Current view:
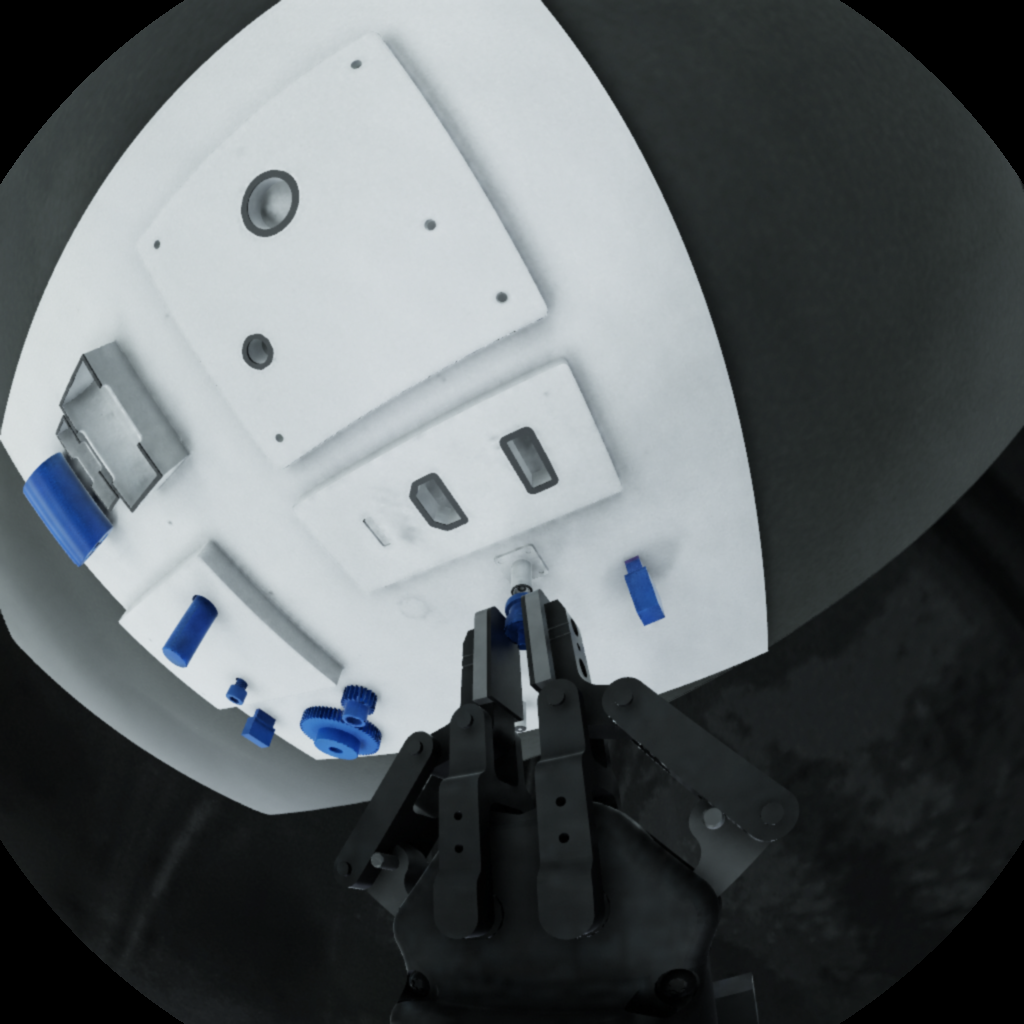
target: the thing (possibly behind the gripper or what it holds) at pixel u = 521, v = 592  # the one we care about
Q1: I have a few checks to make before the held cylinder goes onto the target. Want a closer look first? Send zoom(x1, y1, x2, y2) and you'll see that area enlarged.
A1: zoom(460, 550, 570, 660)
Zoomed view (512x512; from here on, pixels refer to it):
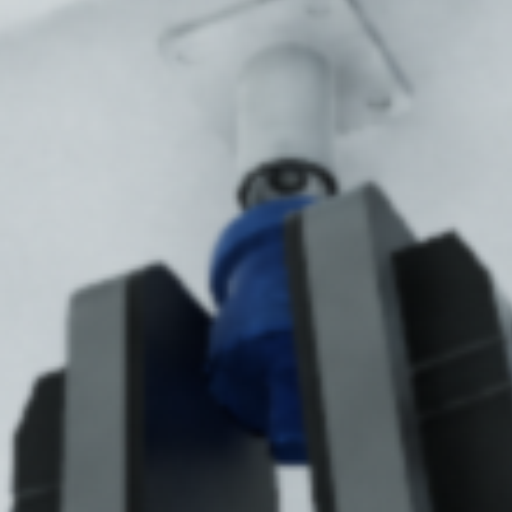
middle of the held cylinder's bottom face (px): [296, 259]
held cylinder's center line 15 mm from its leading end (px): [294, 385]
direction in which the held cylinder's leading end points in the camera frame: [0.03, -0.47, 0.88]
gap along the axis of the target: 4.2 mm
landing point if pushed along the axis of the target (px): [296, 223]

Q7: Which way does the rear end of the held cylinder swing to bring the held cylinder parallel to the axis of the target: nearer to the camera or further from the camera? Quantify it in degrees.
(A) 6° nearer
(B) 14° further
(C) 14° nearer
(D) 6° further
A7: D

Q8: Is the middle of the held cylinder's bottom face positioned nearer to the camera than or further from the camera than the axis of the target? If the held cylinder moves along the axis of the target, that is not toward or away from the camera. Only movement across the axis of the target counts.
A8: further

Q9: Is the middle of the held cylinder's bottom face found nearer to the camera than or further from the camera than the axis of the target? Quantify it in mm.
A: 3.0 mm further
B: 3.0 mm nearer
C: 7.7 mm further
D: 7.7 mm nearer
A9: A

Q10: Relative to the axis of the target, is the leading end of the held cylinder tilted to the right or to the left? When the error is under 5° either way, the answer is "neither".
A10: neither
